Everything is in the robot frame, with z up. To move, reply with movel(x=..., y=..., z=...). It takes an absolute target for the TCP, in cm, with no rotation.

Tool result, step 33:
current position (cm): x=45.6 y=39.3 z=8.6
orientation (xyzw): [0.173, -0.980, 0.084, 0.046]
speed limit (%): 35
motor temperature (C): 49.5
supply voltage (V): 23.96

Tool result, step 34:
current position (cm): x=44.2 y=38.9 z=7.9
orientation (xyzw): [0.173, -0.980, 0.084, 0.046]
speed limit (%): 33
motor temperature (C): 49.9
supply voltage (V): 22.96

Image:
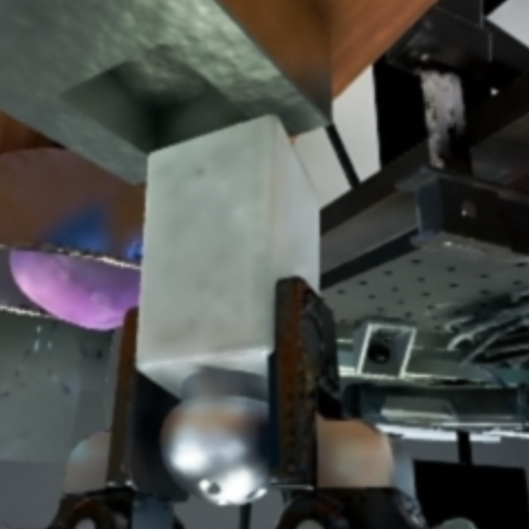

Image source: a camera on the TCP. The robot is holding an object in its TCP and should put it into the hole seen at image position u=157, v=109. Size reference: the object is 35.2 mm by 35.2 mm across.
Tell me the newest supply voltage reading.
22.96 V

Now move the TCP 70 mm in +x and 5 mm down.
movel(x=51.2, y=38.9, z=7.4)

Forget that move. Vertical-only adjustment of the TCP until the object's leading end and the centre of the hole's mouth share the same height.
movel(x=44.2, y=38.9, z=6.8)
